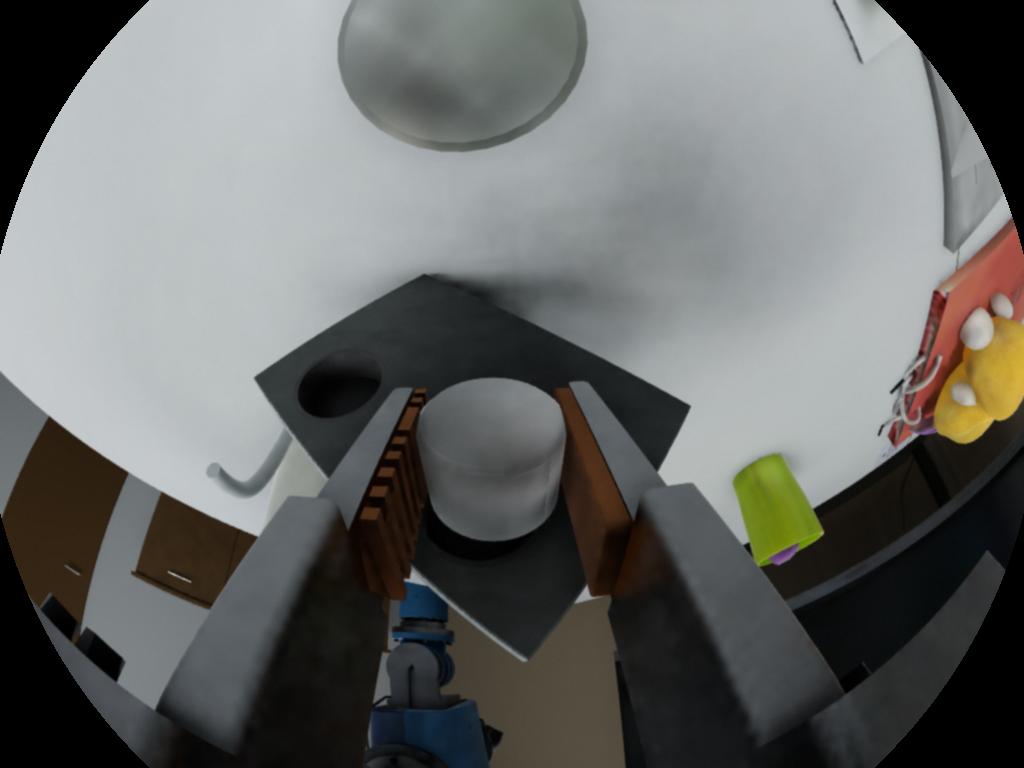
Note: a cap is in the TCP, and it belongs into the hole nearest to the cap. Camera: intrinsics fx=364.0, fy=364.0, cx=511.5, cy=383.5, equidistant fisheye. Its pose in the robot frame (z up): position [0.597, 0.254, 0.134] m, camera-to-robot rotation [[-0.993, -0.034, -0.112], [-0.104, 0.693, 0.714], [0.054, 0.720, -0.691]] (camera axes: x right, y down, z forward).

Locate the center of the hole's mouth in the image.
(479, 501)
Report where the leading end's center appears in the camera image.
(493, 487)
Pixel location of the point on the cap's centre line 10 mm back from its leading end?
(492, 452)
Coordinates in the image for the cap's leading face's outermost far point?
(490, 443)
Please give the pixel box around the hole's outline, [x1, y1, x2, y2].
[417, 450, 541, 560]
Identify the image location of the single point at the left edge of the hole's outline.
(417, 503)
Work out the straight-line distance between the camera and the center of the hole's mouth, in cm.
8.0 cm
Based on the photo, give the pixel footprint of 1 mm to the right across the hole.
4.6
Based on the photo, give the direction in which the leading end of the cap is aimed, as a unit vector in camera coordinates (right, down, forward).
[-0.01, 0.83, 0.55]
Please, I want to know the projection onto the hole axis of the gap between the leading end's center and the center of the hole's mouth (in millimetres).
6.2
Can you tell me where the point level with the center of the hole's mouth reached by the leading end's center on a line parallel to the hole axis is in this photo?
(494, 500)
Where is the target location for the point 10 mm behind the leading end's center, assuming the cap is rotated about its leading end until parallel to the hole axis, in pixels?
(493, 461)
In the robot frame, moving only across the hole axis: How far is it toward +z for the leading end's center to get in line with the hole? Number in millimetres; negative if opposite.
+0.2
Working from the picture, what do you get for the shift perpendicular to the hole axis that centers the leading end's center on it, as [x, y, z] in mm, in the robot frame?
[3.2, 0.2, 0.2]
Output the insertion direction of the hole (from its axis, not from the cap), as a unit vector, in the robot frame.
[-0.07, 1.00, 0.00]
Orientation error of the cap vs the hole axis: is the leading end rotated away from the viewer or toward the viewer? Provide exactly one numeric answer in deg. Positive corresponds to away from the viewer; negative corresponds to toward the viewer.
-13
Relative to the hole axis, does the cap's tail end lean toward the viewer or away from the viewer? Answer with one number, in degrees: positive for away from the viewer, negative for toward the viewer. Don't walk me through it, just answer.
+13
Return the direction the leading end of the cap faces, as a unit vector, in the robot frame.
[-0.08, 0.97, 0.22]
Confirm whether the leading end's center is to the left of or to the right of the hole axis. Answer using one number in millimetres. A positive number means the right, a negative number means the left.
+3.3
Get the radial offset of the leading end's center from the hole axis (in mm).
3.3
